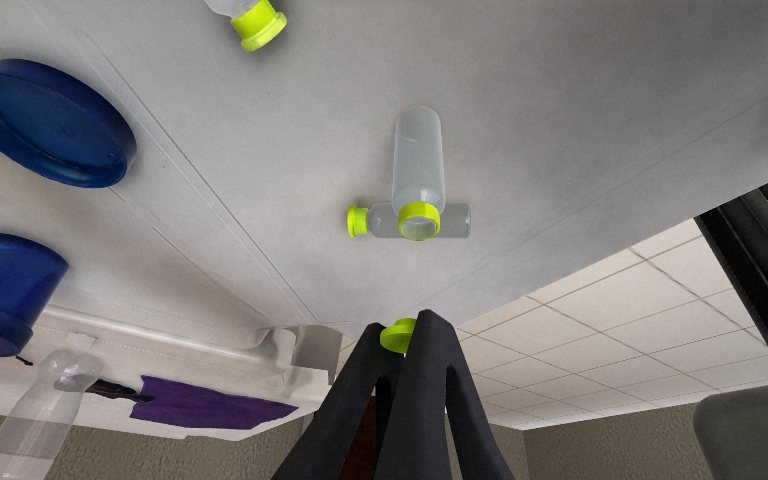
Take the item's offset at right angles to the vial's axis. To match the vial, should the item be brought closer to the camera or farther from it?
Closer
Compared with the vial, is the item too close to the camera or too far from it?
Too far
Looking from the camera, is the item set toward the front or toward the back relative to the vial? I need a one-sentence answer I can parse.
It is set toward the back.
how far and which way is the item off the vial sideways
2 mm left
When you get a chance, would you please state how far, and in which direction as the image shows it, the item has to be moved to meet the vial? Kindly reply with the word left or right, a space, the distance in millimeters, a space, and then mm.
right 2 mm
